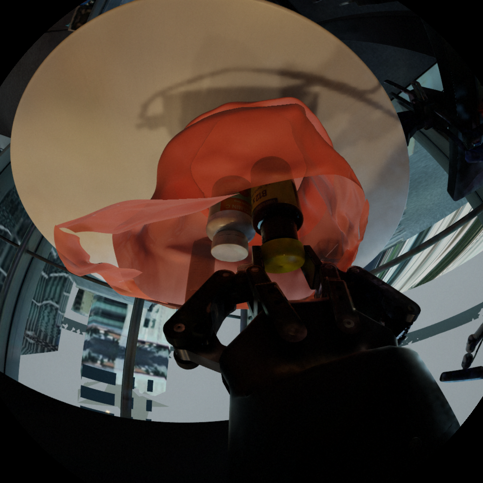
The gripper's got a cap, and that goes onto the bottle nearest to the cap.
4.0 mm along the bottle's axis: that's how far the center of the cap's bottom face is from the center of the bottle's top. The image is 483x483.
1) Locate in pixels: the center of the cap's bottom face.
(280, 250)
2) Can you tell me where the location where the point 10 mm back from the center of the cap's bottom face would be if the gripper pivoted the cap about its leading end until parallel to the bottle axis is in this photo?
(281, 260)
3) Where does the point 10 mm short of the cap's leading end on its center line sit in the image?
(282, 260)
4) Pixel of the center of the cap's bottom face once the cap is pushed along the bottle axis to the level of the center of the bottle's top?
(280, 246)
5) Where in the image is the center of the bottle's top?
(280, 246)
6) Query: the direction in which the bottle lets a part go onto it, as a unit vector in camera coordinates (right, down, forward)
[0.01, -0.84, 0.54]
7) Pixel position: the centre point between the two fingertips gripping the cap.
(280, 255)
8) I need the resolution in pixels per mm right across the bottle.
1.1
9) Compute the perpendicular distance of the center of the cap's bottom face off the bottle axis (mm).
0.4
